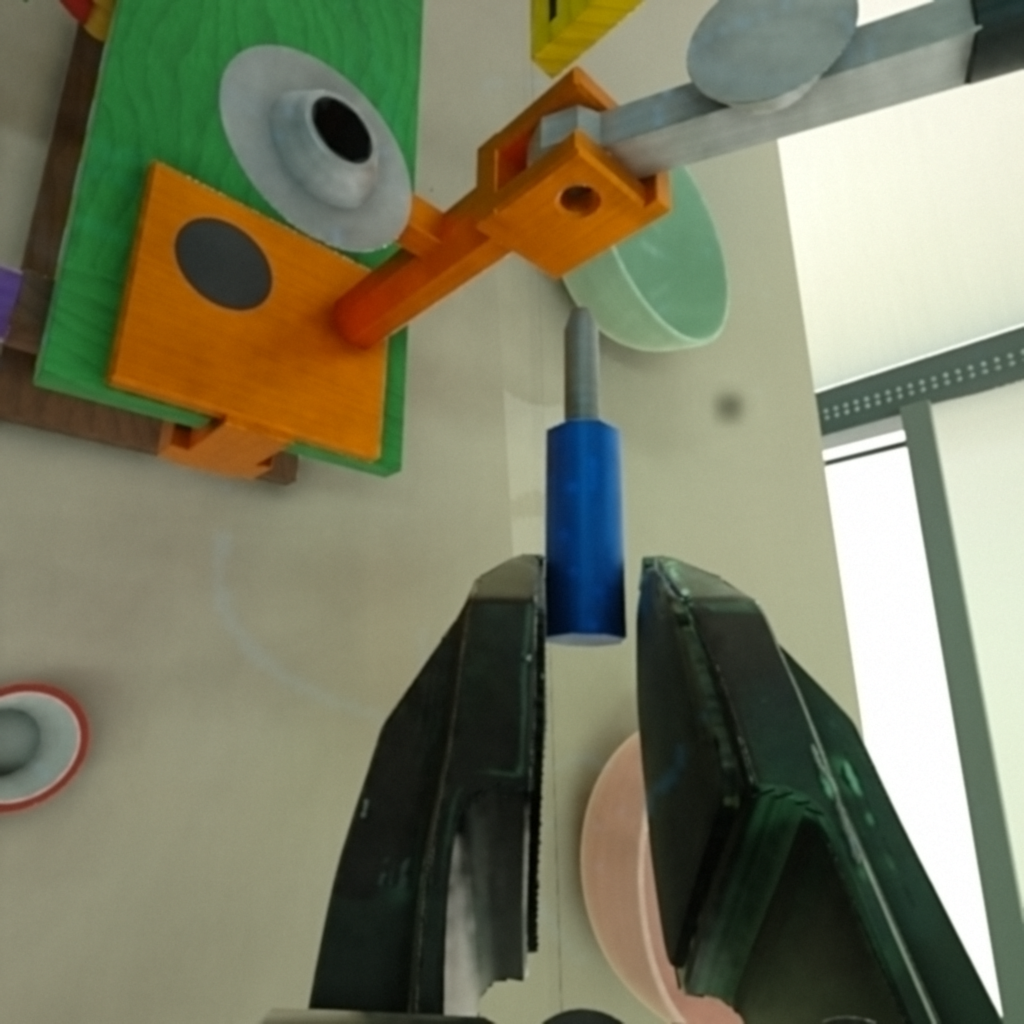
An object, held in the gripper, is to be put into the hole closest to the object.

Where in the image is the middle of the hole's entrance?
(578, 201)
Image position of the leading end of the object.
(580, 311)
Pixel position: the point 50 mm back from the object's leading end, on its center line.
(583, 586)
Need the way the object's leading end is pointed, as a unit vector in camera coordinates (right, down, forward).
[0.02, -0.94, 0.33]
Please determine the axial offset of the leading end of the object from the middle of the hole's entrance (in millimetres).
18.8 mm
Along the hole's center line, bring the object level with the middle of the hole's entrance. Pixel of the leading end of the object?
(579, 222)
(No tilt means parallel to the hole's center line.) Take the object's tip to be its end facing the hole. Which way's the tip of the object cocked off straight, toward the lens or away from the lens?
Away
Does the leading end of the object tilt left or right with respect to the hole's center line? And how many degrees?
0°
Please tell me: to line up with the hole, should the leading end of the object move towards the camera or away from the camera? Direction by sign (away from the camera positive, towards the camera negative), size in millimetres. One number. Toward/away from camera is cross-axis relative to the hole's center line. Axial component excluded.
-5.3
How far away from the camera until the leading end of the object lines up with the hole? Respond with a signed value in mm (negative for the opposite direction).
-5.3
